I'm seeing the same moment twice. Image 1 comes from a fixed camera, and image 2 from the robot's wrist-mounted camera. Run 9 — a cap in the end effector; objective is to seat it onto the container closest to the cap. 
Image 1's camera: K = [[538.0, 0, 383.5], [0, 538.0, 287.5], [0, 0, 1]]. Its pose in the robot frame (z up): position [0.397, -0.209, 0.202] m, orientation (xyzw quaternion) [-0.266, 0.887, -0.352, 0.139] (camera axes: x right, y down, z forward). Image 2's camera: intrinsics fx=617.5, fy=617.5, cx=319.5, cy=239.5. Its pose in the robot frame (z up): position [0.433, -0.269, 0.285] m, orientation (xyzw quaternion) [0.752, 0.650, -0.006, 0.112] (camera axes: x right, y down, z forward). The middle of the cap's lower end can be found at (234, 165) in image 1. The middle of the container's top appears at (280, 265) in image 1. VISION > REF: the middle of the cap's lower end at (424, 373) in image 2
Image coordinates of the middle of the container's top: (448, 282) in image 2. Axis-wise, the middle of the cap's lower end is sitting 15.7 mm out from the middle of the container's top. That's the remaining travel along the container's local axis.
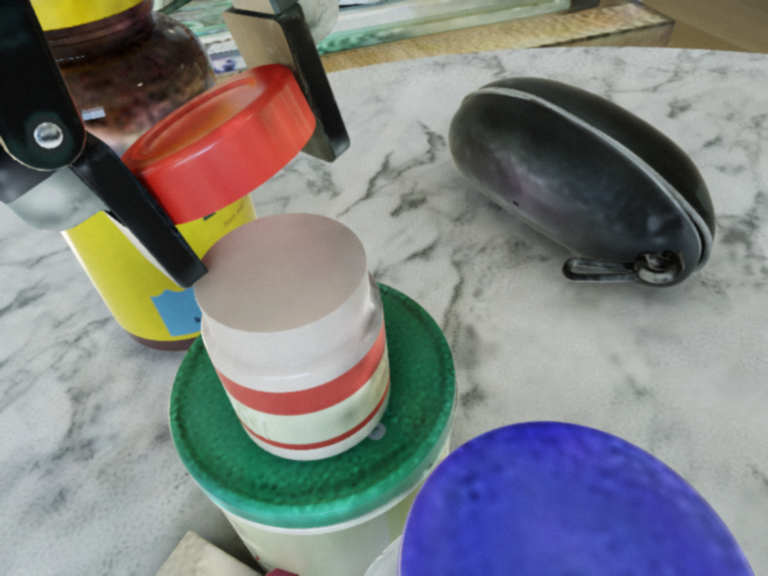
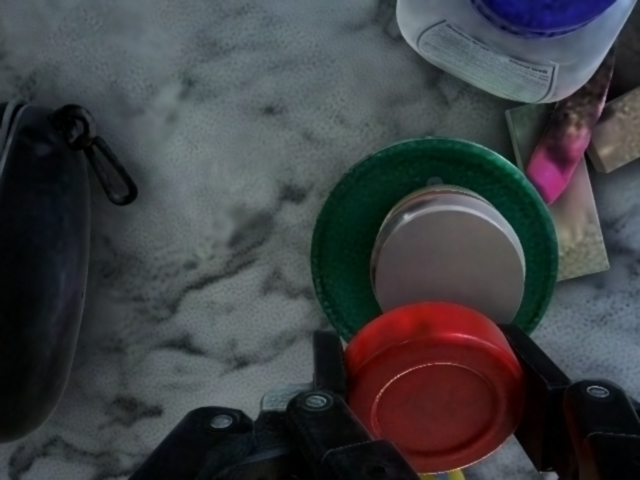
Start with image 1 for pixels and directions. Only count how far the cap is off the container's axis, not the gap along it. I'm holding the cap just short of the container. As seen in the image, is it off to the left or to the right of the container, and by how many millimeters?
To the left, 3.7 mm
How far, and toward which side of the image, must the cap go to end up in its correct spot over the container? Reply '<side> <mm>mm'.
right 3.7mm
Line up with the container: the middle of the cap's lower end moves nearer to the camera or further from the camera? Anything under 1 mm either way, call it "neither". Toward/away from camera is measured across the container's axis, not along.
Nearer
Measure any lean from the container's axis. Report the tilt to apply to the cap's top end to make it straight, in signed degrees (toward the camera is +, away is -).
+13°
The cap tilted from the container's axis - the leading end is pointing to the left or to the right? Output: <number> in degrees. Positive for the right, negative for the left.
18
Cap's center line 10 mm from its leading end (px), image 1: (208, 127)
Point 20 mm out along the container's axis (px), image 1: (260, 194)
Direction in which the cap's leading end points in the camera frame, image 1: [0.42, 0.70, 0.57]
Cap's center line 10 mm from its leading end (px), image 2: (432, 401)
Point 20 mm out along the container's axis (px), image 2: (452, 302)
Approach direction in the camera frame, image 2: [0.15, -0.16, 0.98]
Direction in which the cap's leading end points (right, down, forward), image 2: [-0.04, -0.49, 0.87]
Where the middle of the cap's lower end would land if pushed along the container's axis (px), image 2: (423, 352)
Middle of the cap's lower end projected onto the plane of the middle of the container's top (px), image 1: (250, 218)
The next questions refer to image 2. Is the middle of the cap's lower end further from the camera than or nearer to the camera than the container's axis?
Further
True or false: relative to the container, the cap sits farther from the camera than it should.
True
